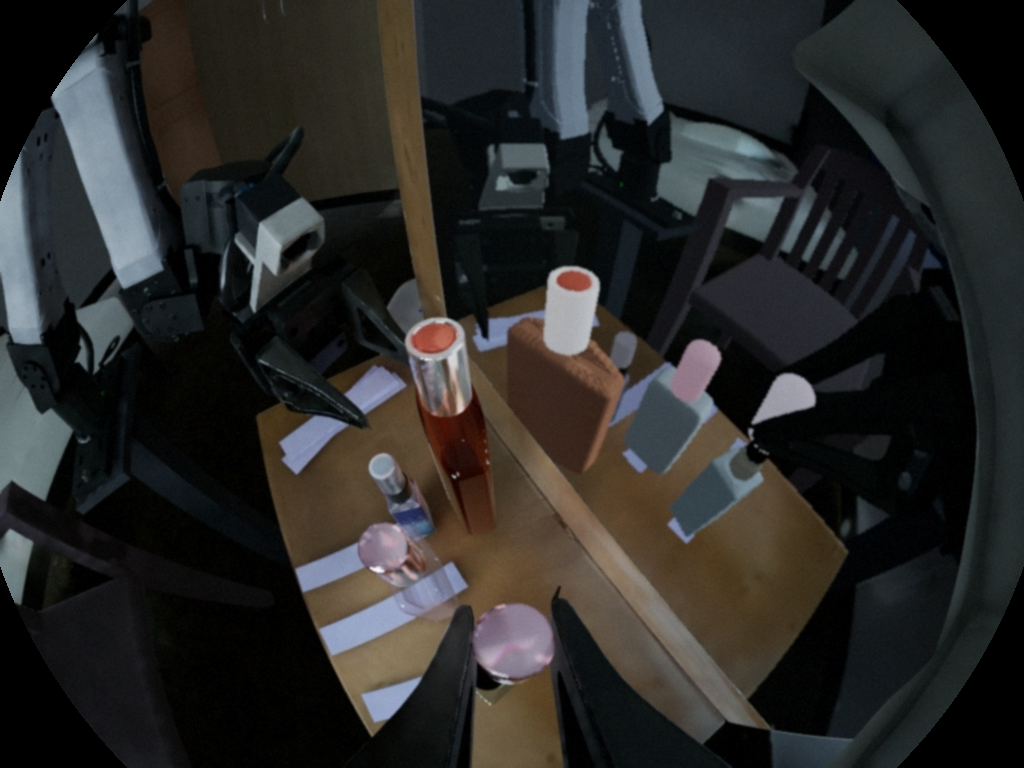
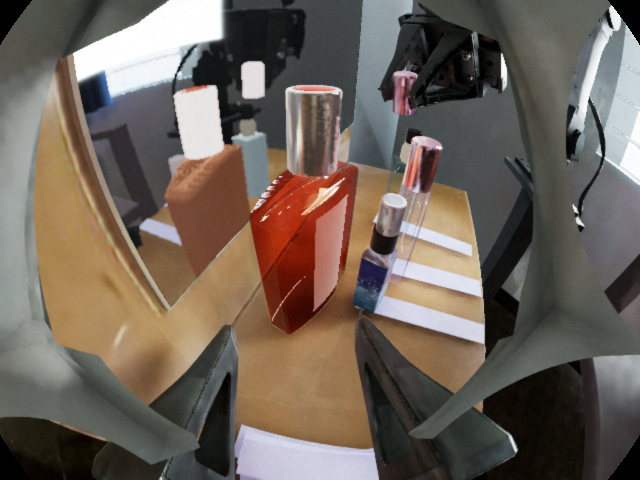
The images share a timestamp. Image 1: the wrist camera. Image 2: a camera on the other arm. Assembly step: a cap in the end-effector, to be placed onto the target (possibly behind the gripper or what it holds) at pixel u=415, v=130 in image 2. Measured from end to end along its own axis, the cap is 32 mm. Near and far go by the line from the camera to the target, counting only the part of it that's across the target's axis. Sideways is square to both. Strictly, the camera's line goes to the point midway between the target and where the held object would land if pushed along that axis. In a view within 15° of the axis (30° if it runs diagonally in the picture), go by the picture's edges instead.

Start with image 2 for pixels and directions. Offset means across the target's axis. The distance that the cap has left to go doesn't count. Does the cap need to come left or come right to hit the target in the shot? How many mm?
Right, 10.8 mm
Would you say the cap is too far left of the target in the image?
Yes
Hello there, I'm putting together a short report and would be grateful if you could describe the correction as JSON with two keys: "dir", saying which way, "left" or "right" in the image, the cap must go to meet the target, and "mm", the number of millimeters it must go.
{"dir": "right", "mm": 10.8}
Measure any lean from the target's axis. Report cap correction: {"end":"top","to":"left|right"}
{"end":"top","to":"right"}
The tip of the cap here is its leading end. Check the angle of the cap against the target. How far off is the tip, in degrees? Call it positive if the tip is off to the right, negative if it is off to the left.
+5°
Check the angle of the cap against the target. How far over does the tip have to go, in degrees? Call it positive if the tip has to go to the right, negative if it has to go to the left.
-5°
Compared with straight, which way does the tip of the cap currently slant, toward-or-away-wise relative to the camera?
Away from the camera
